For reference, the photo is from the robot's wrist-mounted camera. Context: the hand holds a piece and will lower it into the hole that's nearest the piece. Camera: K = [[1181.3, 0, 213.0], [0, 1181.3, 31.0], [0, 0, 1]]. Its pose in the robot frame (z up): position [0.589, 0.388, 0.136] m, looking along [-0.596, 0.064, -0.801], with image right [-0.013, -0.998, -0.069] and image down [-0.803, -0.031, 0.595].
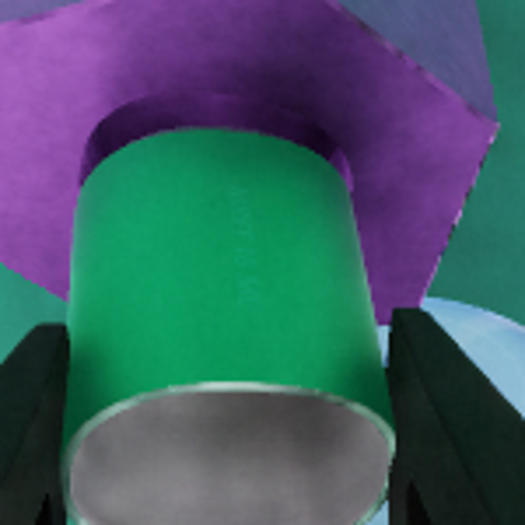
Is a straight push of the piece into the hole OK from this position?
Not yet. Tilt the piece's tail end 7° left, pivoting on its leading end. Move the piece 2 mm to the far side. Then push it straight in.
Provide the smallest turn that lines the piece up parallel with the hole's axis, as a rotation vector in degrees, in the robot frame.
[-7, 1, 0]
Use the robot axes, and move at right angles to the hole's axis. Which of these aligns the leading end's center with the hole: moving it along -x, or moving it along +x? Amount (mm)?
-x, 2 mm
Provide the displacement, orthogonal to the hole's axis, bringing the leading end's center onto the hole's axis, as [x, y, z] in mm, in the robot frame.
[-1.6, -0.1, 0.0]
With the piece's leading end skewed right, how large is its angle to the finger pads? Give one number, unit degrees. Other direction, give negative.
-4
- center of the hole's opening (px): (213, 190)
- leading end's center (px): (210, 196)
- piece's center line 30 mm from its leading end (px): (226, 427)
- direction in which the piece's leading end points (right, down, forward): [-0.05, -0.61, 0.79]
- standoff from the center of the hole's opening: 3 mm
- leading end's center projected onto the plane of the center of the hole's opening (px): (212, 180)
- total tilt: 7°
